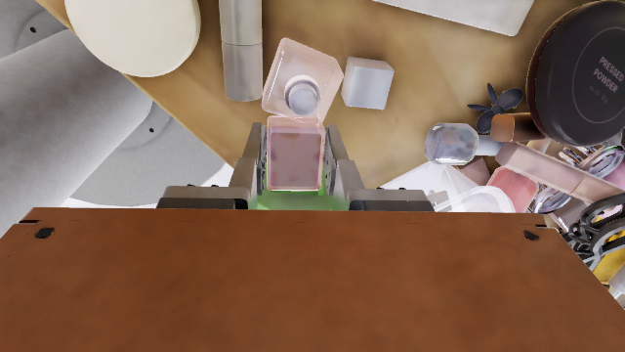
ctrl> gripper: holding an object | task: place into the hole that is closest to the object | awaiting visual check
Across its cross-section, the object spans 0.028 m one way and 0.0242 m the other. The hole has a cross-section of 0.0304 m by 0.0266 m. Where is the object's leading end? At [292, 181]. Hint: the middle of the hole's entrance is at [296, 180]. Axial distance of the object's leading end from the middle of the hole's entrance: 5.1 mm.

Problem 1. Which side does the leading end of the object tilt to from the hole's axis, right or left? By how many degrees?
4° right
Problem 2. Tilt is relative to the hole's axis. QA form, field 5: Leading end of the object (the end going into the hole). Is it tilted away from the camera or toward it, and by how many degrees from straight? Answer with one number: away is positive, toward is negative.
-7°
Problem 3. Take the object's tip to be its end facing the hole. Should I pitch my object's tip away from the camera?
Yes.
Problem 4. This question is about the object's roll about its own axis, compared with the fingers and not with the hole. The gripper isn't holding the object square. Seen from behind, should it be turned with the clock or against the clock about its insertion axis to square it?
It should be turned with the clock.
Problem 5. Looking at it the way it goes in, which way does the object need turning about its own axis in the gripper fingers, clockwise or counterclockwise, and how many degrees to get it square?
3° clockwise
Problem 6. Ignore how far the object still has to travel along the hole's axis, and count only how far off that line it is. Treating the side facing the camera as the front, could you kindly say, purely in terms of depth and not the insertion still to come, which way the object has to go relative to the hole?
Toward the back
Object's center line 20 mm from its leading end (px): [294, 146]
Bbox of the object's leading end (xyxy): [266, 171, 321, 192]
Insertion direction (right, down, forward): [-0.14, 0.84, 0.53]
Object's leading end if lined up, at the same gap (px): [297, 172]
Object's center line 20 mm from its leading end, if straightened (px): [296, 149]
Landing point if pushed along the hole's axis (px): [291, 189]
